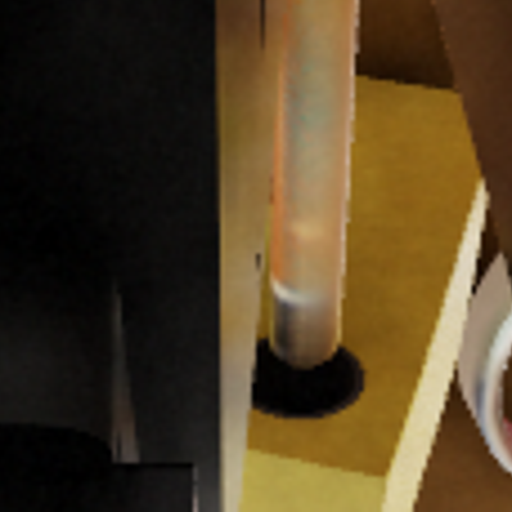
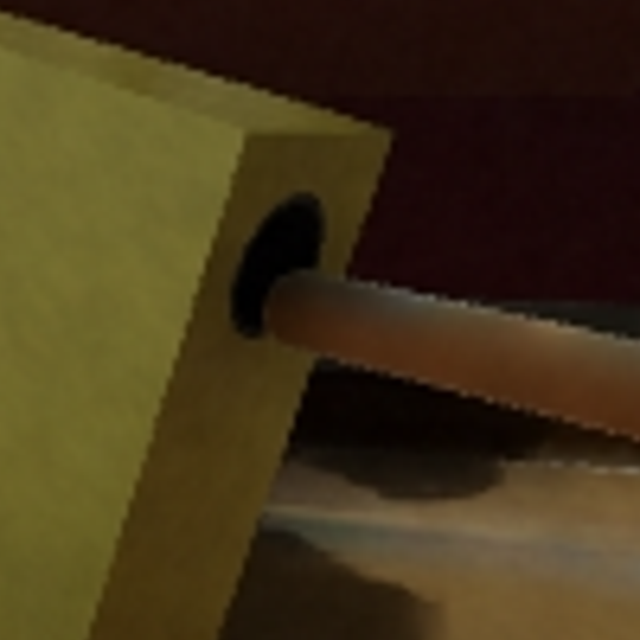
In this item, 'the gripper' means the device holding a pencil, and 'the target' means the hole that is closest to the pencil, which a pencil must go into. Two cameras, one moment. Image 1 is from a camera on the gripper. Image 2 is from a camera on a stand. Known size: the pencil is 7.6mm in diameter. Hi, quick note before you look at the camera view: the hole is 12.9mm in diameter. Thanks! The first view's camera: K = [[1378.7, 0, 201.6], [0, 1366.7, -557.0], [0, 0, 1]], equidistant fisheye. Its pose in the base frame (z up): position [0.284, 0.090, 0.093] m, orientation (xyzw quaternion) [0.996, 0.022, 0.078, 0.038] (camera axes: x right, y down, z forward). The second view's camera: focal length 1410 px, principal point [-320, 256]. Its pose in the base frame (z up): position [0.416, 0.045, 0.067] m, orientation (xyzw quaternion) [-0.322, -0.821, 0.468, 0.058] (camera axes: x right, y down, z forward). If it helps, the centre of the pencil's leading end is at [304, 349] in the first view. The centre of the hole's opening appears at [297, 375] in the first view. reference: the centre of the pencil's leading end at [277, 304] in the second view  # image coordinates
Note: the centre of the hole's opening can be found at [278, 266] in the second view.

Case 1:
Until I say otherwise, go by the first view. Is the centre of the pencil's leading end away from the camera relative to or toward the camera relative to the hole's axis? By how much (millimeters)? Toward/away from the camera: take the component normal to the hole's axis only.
3 mm away
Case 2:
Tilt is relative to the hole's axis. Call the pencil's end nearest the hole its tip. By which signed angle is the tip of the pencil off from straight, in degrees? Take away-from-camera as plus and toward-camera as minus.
+8.8°
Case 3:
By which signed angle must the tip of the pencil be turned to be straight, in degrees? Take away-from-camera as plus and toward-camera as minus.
-8.8°
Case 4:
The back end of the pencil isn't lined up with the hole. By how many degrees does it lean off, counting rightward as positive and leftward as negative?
-2.7°
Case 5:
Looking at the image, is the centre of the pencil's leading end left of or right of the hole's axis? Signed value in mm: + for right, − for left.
0
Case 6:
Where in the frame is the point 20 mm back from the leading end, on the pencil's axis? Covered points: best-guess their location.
[308, 232]
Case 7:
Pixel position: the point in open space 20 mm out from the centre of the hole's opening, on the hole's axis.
[313, 240]
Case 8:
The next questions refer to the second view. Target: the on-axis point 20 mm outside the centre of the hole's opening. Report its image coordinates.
[488, 351]
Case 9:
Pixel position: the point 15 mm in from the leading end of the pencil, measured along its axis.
[438, 342]
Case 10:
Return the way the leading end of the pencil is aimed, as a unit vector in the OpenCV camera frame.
[-0.62, -0.20, 0.76]
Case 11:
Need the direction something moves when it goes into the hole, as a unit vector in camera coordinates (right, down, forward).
[-0.58, -0.35, 0.73]
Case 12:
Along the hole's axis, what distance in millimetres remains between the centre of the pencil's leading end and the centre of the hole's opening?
1 mm
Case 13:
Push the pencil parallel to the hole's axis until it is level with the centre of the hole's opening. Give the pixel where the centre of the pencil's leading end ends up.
[268, 300]
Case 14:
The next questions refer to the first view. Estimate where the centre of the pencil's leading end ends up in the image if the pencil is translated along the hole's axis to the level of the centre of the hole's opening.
[303, 355]
